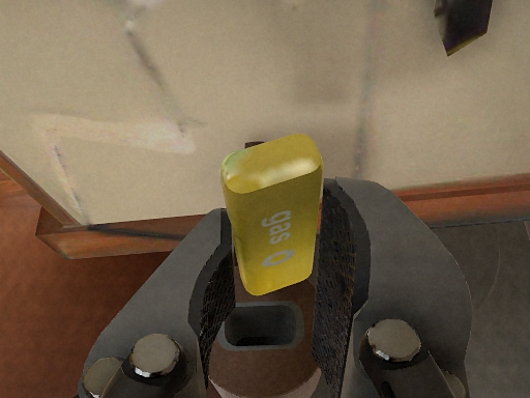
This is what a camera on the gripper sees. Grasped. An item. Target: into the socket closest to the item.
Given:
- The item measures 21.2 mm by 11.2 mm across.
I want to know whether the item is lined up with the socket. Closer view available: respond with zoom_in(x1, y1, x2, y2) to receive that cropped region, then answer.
zoom_in(110, 90, 390, 370)
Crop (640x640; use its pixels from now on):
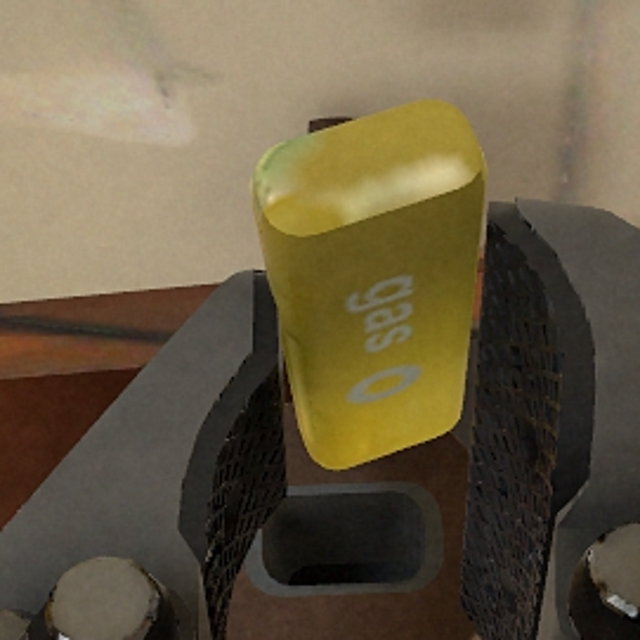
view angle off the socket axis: 16°
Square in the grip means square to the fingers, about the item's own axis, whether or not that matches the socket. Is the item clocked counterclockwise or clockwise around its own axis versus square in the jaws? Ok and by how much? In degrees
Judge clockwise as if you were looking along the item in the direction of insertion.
counterclockwise, 21°
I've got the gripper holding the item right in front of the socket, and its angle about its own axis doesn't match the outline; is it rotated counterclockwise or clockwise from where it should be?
It's rotated 18° counterclockwise from where it should be.
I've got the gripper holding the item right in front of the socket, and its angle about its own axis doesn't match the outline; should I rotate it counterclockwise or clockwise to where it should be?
Rotate it 18° clockwise.
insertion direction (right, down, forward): [0.04, 0.50, 0.87]
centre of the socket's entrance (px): (343, 537)
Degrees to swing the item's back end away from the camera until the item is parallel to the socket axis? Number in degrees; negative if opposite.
0
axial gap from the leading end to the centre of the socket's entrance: 14 mm
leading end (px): (380, 420)
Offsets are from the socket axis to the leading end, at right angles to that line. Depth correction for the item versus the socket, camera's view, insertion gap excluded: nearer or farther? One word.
nearer
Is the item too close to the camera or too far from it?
Too far
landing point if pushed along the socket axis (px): (382, 455)
